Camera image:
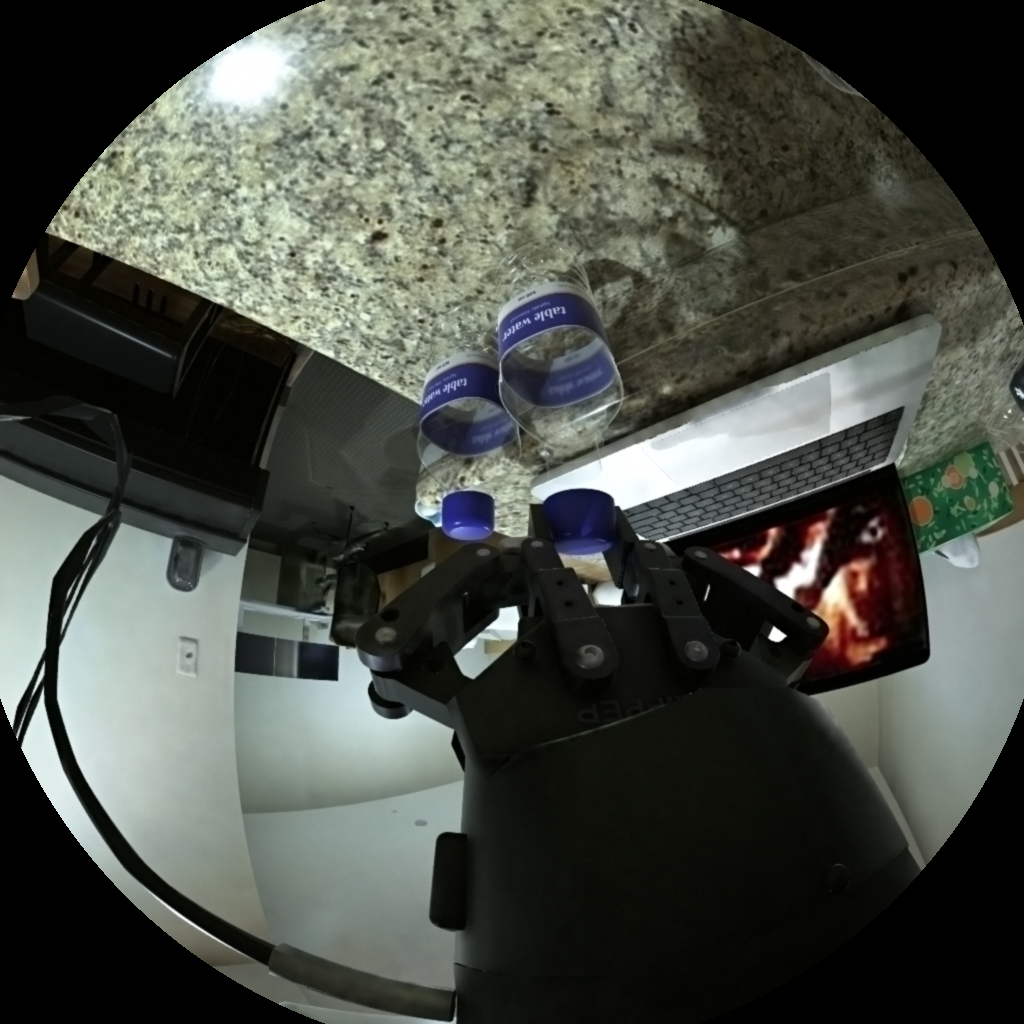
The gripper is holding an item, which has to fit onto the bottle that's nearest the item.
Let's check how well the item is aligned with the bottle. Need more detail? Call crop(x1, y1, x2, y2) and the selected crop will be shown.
crop(500, 420, 650, 570)
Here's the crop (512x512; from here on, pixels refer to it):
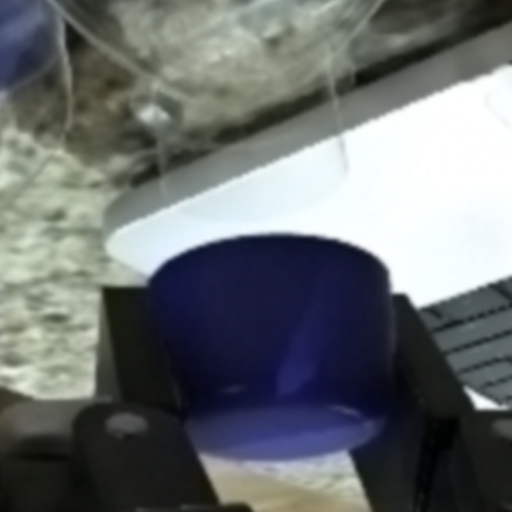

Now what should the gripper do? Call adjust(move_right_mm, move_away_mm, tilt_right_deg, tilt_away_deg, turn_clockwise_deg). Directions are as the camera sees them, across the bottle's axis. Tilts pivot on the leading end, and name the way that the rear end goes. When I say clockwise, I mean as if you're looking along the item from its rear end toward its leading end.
adjust(0.0, 2.1, 4, 1, 0)

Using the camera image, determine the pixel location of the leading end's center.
(268, 285)

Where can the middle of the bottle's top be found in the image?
(255, 180)

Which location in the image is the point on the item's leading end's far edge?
(274, 330)

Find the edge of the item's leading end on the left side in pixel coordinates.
(148, 292)

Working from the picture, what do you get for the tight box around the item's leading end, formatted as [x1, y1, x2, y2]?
[148, 231, 390, 330]

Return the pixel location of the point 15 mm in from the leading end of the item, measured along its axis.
(273, 396)

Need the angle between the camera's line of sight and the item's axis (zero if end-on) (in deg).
66

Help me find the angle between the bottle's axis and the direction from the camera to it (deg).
62

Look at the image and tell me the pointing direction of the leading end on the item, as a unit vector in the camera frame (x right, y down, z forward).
[0.03, -0.92, 0.38]

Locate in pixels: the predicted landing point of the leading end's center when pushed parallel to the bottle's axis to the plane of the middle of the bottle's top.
(254, 172)
